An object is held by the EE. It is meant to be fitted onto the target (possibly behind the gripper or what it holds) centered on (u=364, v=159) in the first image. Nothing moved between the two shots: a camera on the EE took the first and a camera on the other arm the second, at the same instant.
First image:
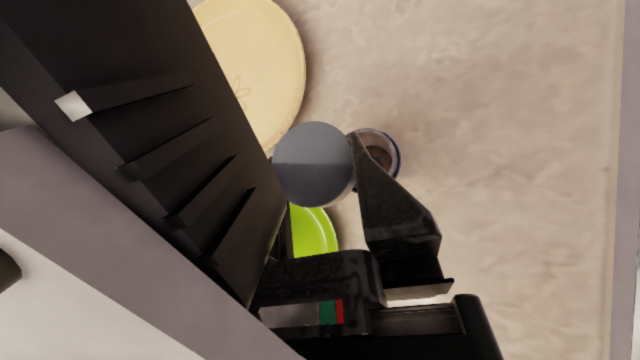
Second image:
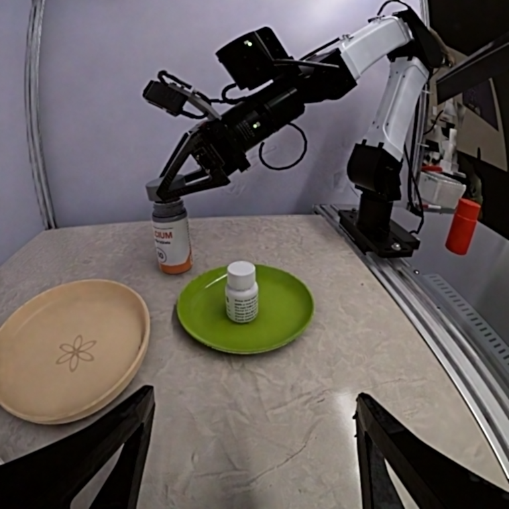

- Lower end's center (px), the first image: (319, 168)
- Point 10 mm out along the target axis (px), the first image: (362, 157)
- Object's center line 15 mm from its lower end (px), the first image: (311, 164)
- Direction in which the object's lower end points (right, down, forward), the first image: [0.30, 0.11, 0.95]
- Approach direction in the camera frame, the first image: [0.27, 0.00, 0.96]
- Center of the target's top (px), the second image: (167, 199)
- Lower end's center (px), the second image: (167, 193)
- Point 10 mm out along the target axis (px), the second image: (166, 192)
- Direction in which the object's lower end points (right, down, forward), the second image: [0.10, 0.85, 0.52]
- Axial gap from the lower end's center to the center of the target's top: 14.7 mm
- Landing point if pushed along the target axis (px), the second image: (168, 205)
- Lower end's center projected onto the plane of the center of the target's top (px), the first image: (325, 169)

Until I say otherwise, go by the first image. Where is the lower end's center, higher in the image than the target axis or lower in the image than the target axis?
Lower

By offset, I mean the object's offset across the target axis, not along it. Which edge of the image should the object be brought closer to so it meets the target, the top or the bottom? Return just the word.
top

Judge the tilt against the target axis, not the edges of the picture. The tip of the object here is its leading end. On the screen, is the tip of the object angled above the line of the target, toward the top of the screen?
No

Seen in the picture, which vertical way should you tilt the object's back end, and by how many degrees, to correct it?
Down, 6°

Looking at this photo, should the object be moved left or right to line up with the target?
It should be moved right.

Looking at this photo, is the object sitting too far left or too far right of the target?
It's sitting too far left.
